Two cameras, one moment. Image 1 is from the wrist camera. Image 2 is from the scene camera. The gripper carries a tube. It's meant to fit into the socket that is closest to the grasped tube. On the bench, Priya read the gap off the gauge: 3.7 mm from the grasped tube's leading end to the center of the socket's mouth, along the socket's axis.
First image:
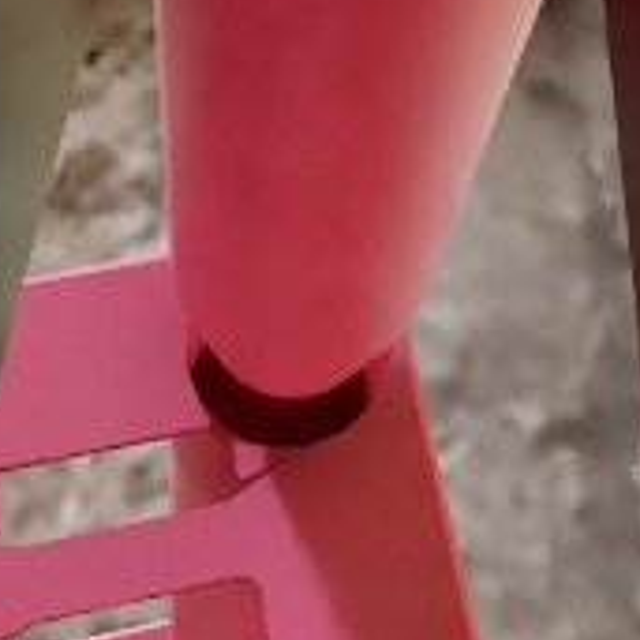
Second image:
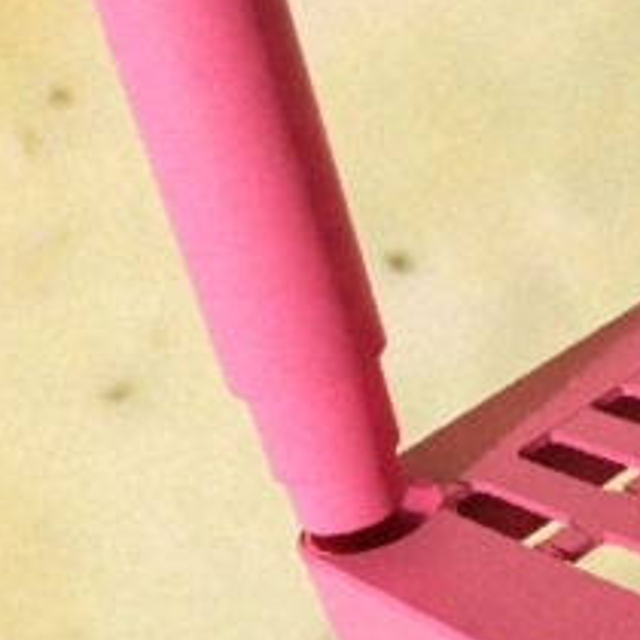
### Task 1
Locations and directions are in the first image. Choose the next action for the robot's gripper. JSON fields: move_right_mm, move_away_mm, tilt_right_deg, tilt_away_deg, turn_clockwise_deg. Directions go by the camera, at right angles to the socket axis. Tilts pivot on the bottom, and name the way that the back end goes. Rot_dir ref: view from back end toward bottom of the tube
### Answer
{"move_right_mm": 0.1, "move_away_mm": -2.8, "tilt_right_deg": 0, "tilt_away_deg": 3, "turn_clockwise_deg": 0}
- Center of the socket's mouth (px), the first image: (286, 348)
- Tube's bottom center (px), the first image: (292, 313)
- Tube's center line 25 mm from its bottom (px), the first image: (302, 248)
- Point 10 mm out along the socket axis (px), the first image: (292, 320)
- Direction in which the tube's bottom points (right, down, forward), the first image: [-0.12, 0.39, 0.91]
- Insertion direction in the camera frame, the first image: [-0.14, 0.43, 0.89]
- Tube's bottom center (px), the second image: (351, 502)
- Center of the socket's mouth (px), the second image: (375, 515)
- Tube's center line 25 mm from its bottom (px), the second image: (304, 358)
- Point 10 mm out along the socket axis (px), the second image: (354, 461)
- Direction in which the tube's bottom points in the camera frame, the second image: [0.23, 0.85, 0.47]
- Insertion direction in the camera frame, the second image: [0.28, 0.84, 0.47]
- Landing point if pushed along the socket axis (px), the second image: (358, 522)
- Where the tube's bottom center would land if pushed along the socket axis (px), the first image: (290, 323)
